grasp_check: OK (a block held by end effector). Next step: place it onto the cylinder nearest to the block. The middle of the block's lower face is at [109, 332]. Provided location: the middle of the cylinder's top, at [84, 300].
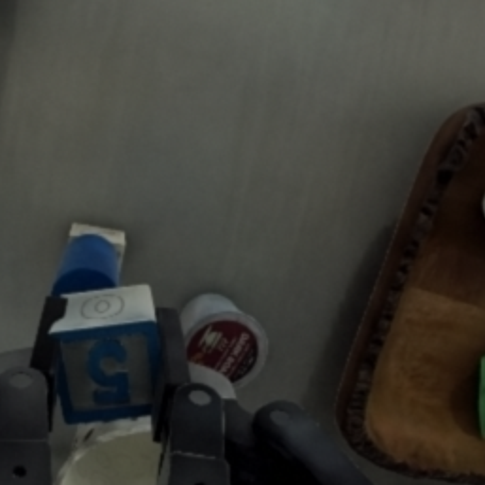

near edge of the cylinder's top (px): [86, 267]
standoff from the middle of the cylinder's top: 48.8 mm
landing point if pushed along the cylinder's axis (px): [109, 282]

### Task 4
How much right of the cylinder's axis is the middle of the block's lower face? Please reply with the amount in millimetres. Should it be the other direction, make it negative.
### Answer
9.7

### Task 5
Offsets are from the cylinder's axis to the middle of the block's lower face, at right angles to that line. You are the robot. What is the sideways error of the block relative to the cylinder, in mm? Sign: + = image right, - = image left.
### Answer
+9.7 mm

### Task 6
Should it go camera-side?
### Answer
No.

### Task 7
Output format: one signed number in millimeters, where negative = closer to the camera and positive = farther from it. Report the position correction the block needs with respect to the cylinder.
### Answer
8.7

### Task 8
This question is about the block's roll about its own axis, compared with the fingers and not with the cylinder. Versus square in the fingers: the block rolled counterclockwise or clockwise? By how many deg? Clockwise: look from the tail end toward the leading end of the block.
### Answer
counterclockwise, 13 deg

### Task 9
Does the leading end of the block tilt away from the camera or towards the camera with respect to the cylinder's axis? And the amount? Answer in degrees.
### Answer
0 deg
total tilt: 0 deg
